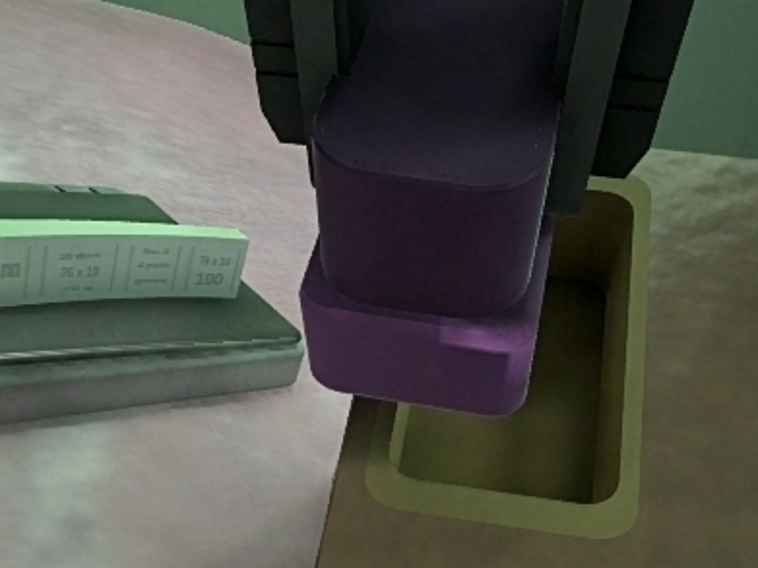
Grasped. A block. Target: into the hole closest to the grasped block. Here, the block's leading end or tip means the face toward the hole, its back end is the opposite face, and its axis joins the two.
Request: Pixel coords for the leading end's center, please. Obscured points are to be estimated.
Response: (447, 258)
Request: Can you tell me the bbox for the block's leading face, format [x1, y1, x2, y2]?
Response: [305, 125, 564, 427]
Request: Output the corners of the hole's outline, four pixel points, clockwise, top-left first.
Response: (442, 172), (635, 194), (617, 509), (384, 475)
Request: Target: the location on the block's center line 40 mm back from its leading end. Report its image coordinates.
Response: (465, 24)
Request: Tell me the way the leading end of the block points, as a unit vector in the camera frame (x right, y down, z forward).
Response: [0.01, 0.52, 0.85]
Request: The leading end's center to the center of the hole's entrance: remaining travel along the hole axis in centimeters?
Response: 0.9 cm
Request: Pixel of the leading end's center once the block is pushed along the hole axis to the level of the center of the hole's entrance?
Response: (444, 295)
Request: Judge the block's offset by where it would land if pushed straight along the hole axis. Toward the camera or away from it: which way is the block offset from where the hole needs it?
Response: Away
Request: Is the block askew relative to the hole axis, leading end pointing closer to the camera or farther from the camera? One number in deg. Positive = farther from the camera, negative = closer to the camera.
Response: -3.2
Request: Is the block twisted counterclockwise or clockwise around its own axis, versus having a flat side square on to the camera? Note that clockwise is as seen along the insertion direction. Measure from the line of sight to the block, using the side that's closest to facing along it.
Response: Clockwise
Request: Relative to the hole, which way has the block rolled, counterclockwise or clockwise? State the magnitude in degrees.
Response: Clockwise, 2.3°
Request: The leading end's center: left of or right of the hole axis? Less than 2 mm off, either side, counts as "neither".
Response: Left
